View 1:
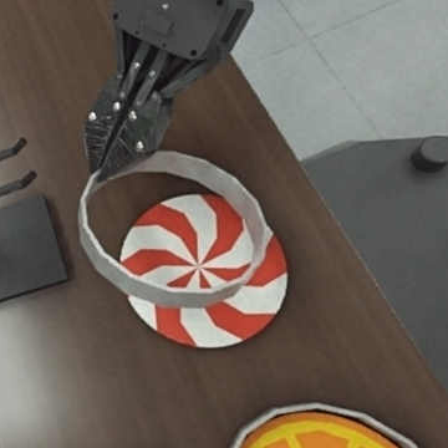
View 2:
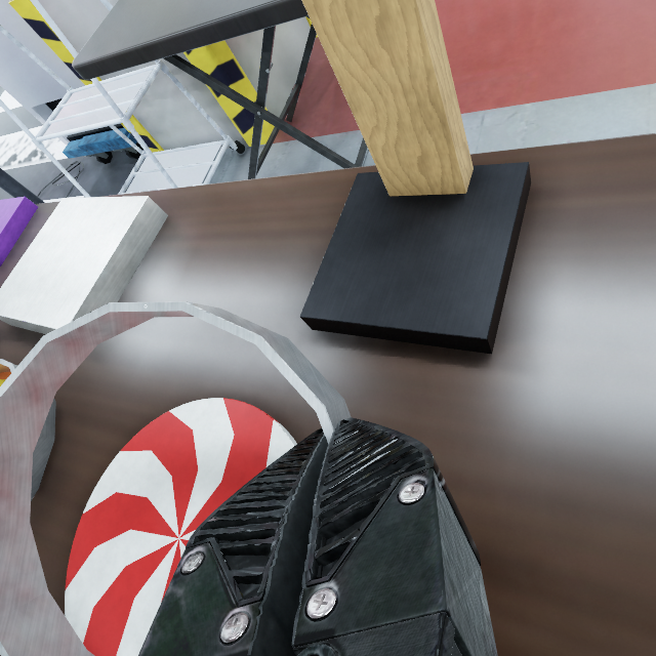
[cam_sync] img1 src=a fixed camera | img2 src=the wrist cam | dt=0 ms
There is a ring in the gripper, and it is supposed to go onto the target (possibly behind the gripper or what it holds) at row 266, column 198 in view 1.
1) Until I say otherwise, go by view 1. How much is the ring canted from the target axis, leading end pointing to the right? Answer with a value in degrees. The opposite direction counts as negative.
-18.3

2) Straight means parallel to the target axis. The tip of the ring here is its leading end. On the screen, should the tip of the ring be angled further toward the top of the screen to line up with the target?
Yes

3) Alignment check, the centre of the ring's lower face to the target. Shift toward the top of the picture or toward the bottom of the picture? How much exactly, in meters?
0.0241 m down

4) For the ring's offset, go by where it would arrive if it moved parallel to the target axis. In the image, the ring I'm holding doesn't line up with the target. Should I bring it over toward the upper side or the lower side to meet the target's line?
lower

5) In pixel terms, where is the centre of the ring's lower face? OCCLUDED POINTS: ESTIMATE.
[164, 231]

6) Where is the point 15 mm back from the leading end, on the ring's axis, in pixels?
[168, 220]

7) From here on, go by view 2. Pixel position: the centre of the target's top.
[179, 538]

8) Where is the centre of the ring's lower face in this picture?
[181, 504]

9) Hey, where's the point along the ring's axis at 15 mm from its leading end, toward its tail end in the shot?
[156, 518]

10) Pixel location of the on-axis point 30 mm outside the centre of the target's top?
[129, 528]

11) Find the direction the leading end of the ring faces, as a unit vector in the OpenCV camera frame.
[0.26, 0.05, 0.96]

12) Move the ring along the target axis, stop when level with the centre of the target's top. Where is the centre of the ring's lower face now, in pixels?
[242, 520]

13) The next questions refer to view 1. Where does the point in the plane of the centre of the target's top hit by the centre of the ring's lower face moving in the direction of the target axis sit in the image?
[167, 242]
